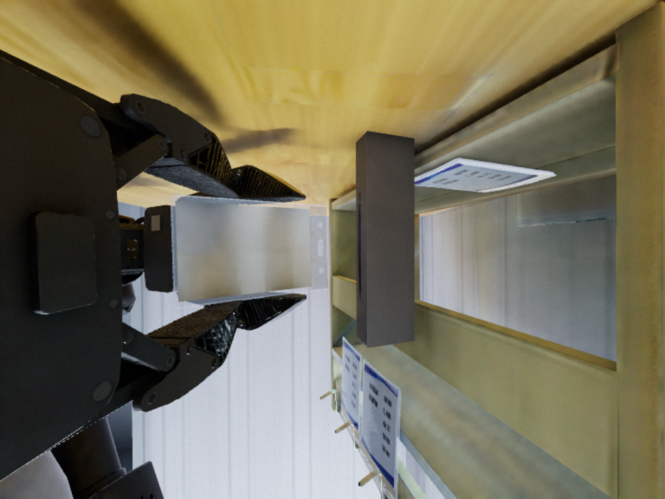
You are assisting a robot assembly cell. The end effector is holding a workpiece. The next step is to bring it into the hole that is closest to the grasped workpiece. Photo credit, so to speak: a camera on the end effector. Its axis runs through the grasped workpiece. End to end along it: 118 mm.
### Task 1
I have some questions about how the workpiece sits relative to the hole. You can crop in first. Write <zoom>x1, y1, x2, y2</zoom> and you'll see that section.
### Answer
<zoom>70, 50, 400, 380</zoom>
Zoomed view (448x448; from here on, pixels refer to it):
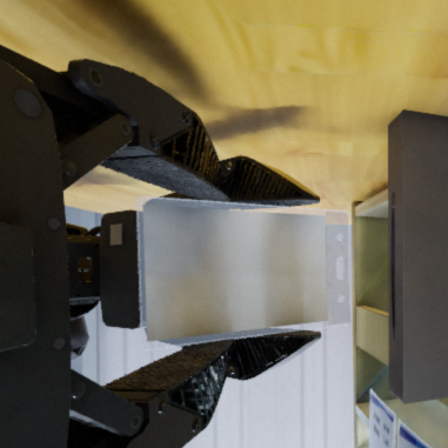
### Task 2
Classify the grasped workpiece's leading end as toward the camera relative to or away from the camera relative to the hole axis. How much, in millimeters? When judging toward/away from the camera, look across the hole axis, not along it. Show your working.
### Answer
Leading end at [350, 267], hole at [392, 266]
Gap along the axis ≈ 21.0 mm
Pushed straight in, it lands at [379, 267]
Its miss has a component of 13.3 px away from the camera
Scale that way ≈ 0.62 px/mm
Offset = 13.3 / 0.62 = 21.5 mm
Answer: 21.5 mm away
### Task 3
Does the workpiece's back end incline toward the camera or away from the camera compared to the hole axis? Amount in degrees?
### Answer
12 degrees toward
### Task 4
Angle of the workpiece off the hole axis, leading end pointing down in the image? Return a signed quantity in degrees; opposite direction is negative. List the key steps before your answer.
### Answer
Leading end at [350, 267]
50 mm back along its center line: [276, 269]
If it were straight, that would be at [272, 268]
The difference has a component of 1.6 px down in the image
At about 1.67 px/mm, that's 1.6 / 1.67 = 1.0 mm
Its back end leans asin(1.0 / 50) = 1° that way, so its leading end points up in the image
Answer: -1
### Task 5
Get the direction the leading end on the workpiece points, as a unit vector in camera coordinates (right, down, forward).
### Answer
[0.86, -0.03, 0.51]
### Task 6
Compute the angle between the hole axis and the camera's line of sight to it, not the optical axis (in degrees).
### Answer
65
